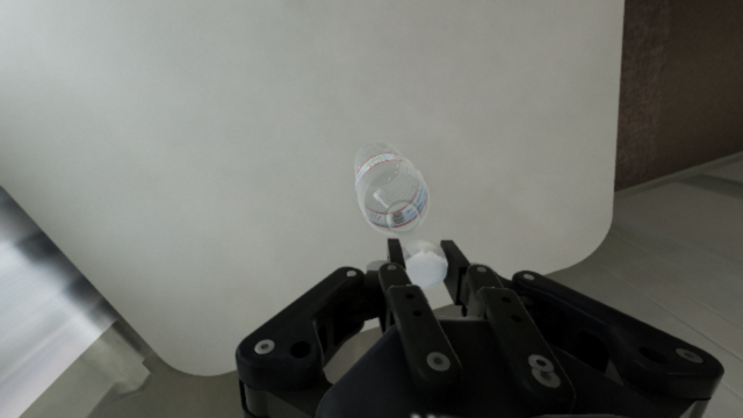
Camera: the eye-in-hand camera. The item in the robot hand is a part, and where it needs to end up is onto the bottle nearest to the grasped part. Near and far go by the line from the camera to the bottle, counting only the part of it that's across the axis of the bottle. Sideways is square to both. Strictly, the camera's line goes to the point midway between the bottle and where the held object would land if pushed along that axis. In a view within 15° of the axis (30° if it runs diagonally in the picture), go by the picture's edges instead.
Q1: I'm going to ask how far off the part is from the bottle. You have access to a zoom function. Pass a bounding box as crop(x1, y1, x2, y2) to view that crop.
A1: crop(340, 200, 460, 320)
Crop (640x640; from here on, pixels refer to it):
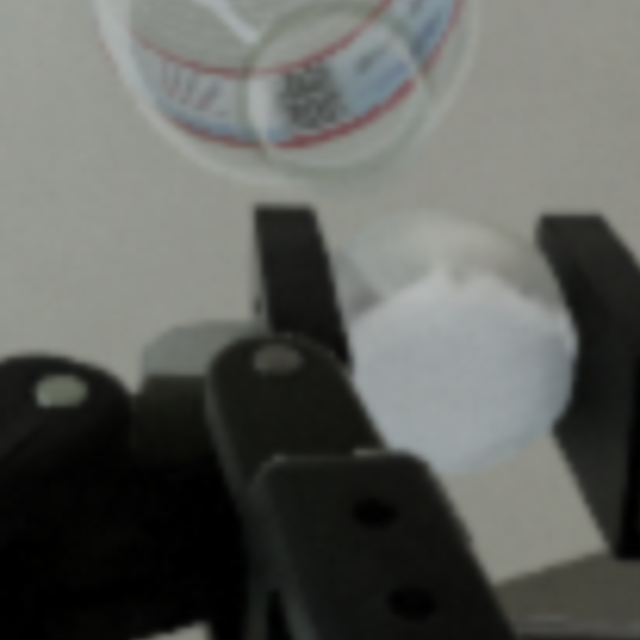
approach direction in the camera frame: [-0.09, -0.38, 0.92]
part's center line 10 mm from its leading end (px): [446, 369]
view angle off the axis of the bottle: 28°
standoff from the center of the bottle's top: 33.9 mm
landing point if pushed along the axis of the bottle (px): [366, 175]
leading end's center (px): [430, 315]
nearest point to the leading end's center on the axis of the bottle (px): [411, 258]
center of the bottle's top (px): [349, 125]
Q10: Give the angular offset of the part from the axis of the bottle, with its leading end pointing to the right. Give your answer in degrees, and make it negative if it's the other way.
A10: 5
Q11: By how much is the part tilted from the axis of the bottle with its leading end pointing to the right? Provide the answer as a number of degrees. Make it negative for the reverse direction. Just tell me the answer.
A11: 5
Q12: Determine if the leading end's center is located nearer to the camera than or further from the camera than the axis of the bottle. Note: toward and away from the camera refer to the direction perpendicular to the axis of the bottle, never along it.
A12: further
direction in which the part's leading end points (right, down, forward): [0.00, -0.40, 0.92]
